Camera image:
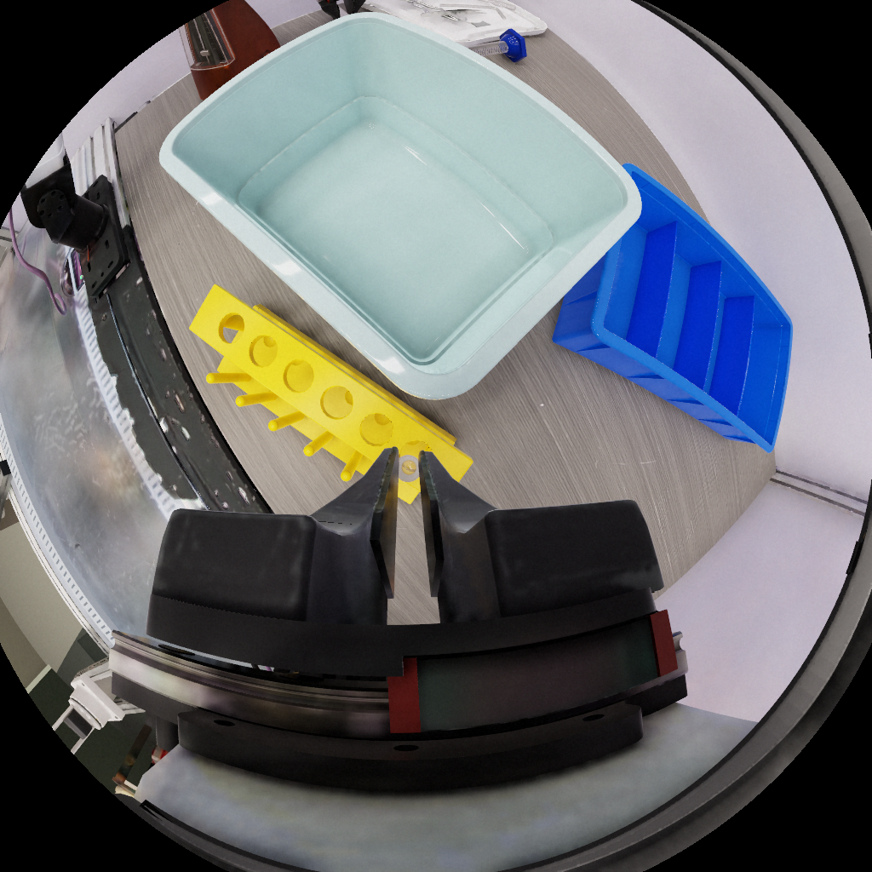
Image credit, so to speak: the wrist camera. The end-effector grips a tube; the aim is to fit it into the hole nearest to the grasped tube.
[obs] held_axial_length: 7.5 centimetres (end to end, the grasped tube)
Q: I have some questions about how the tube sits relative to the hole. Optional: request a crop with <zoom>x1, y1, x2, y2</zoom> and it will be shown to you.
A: <zoom>340, 420, 440, 520</zoom>
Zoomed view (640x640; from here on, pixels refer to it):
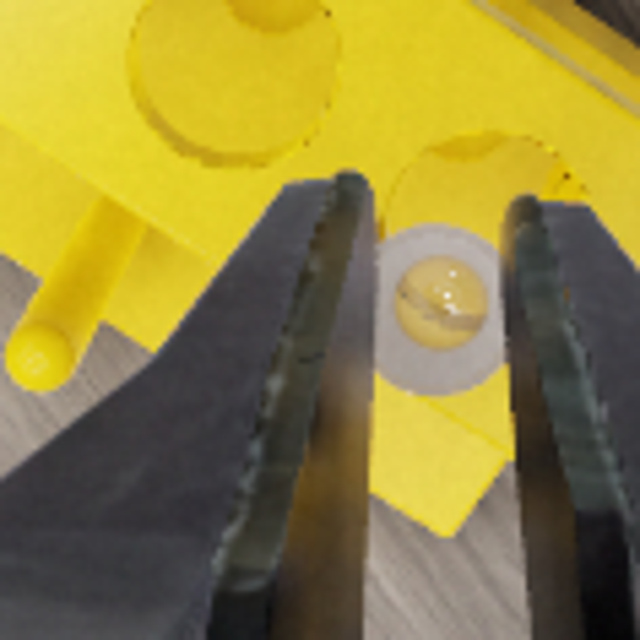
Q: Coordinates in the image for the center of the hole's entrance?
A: [488, 234]
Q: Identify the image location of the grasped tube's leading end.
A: [441, 302]
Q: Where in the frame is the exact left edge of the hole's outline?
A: [384, 236]
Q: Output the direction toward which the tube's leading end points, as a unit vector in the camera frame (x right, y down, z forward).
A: [-0.07, 0.09, 0.99]
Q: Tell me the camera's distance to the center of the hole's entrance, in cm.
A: 22.2 cm
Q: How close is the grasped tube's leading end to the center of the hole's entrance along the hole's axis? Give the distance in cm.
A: Unclear when looking along the axis: about 0 to 1 cm. A side view would settle it.
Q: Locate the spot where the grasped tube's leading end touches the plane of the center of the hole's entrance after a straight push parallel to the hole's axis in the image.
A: [441, 298]
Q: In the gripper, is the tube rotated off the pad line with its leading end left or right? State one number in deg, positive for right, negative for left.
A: 0
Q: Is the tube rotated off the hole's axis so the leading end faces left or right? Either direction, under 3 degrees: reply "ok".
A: ok
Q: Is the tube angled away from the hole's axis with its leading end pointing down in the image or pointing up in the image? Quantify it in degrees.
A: down, 15 degrees
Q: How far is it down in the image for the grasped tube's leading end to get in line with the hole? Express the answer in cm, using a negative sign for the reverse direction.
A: -0.7
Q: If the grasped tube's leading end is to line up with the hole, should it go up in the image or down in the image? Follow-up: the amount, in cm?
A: up, 0.7 cm
